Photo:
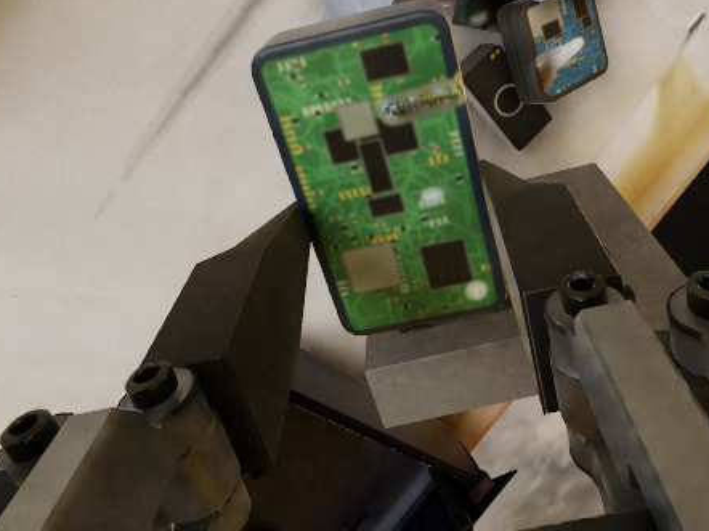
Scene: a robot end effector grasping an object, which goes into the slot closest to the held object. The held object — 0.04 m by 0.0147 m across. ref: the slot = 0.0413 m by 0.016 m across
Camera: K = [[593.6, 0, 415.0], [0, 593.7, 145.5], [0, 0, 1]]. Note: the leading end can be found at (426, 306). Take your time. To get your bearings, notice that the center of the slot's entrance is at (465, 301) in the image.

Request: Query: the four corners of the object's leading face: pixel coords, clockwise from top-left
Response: (357, 301), (496, 274), (504, 312), (352, 341)
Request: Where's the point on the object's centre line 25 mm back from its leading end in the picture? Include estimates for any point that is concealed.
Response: (402, 220)
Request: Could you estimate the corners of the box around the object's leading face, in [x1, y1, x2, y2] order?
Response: [352, 274, 504, 341]
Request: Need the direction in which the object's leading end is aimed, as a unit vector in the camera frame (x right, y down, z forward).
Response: [0.23, 0.89, 0.39]
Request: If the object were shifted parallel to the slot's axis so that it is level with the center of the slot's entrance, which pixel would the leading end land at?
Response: (445, 370)
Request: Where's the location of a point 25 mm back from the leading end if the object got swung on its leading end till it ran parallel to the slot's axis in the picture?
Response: (401, 220)
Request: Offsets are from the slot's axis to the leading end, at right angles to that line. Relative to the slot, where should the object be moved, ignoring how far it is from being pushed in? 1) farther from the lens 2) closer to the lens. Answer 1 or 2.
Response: 1
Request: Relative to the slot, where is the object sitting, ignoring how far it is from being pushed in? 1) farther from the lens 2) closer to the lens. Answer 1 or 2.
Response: 2
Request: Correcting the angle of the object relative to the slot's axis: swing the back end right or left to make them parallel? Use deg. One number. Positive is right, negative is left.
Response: 0
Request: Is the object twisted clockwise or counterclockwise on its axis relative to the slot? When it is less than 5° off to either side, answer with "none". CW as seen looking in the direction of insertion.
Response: none
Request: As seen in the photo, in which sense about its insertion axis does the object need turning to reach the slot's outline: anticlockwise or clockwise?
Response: anticlockwise
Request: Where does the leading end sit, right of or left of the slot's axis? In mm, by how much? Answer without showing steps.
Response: 10 mm left
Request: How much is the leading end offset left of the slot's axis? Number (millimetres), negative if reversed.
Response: 10
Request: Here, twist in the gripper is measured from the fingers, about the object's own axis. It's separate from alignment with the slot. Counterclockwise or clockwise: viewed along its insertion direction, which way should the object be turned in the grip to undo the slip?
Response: It should be turned counterclockwise in the grip.
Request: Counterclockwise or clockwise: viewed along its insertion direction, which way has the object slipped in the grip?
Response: It has slipped clockwise in the grip.
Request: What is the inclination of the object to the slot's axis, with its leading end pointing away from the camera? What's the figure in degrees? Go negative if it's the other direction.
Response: 0
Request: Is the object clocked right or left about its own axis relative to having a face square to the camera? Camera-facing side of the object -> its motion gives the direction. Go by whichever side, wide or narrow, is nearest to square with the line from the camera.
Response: left
